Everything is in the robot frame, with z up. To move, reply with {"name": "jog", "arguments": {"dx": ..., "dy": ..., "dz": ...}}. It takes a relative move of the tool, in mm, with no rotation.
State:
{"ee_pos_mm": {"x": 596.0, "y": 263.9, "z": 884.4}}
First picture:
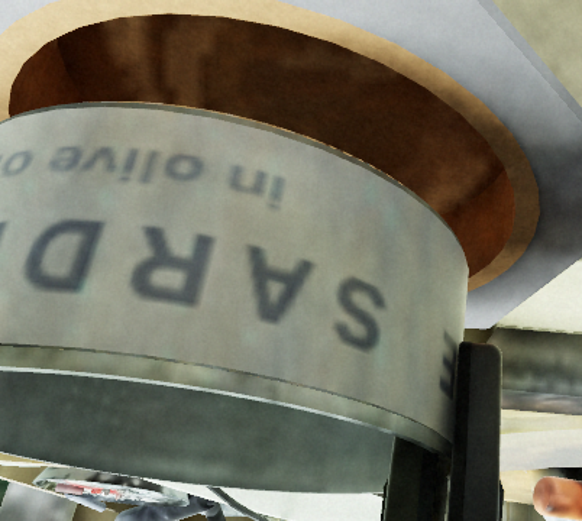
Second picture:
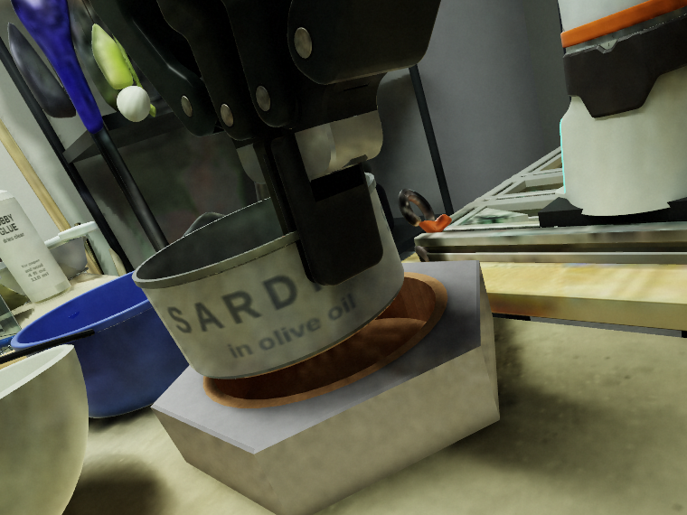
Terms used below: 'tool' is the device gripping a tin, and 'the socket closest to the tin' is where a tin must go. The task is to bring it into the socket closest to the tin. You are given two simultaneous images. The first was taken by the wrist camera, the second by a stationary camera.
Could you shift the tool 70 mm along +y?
{"name": "jog", "arguments": {"dx": 0.0, "dy": 70.0, "dz": 0.0}}

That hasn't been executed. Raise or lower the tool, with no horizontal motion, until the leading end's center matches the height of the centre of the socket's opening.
{"name": "jog", "arguments": {"dx": 0.0, "dy": 0.0, "dz": -7.8}}
